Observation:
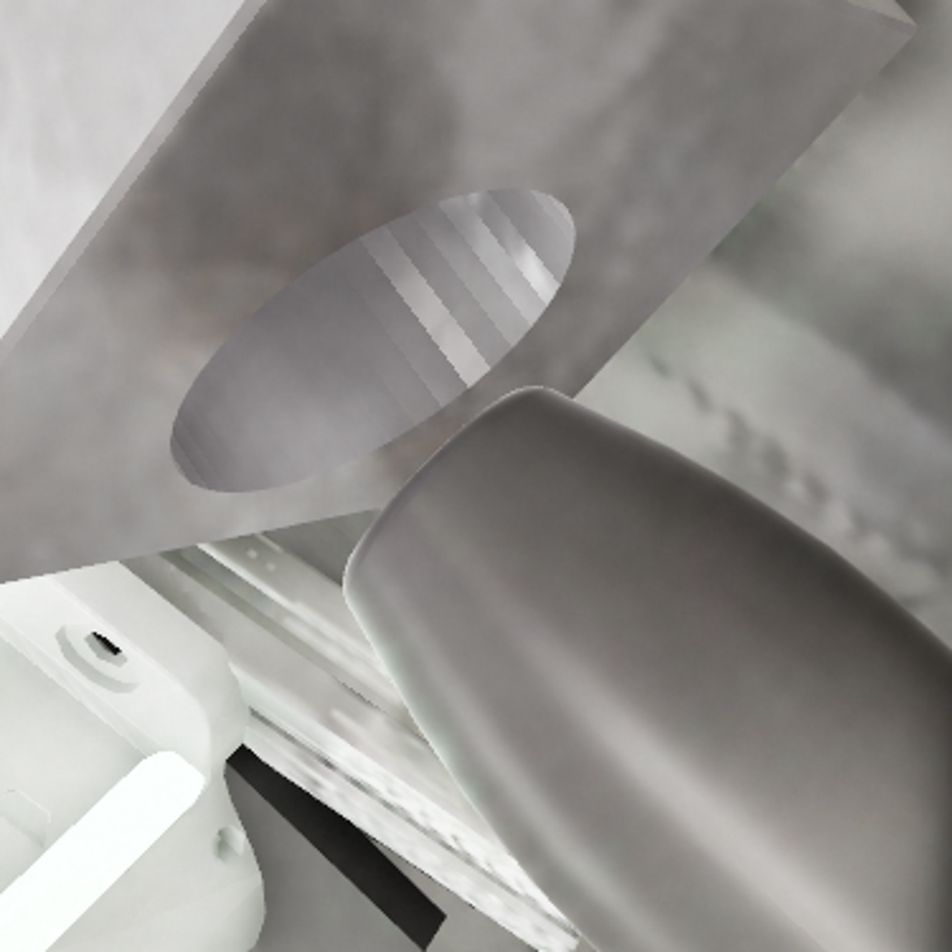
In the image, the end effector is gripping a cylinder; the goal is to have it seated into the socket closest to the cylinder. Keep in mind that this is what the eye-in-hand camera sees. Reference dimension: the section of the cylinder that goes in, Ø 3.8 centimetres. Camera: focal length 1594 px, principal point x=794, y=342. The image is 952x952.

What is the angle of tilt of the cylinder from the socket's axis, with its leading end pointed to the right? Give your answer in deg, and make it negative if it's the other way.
-11

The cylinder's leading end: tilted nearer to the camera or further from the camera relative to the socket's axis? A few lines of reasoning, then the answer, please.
If it were straight, the cylinder would be seen about 71° from end-on
It's seen about 79° from end-on
Its back end leans 79 - 71 = 8° further from the camera, so its leading end points nearer to the camera
=> Nearer

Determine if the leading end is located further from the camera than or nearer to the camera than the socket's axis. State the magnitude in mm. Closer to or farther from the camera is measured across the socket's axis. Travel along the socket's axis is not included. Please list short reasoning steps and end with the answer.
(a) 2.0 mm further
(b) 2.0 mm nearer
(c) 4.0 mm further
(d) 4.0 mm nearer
Leading end at x=437, y=481, socket at x=386, y=347
Gap along the axis ≈ 14.4 mm
Pushed straight in, it lands at x=350, y=359
Its miss has a component of 9.1 px nearer to the camera
Scale that way ≈ 4.49 px/mm
Offset = 9.1 / 4.49 = 2.0 mm
=> b

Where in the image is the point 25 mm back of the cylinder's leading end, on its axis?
x=645, y=672

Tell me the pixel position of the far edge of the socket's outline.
x=432, y=415

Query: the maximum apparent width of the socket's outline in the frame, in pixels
469

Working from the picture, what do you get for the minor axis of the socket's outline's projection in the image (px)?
190

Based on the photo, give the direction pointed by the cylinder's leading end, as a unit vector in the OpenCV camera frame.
[-0.75, -0.66, 0.08]

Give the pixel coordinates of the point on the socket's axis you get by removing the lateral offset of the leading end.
x=472, y=466

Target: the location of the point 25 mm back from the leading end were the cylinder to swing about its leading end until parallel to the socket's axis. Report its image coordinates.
x=600, y=709

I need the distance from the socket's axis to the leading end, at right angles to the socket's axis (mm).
3.8
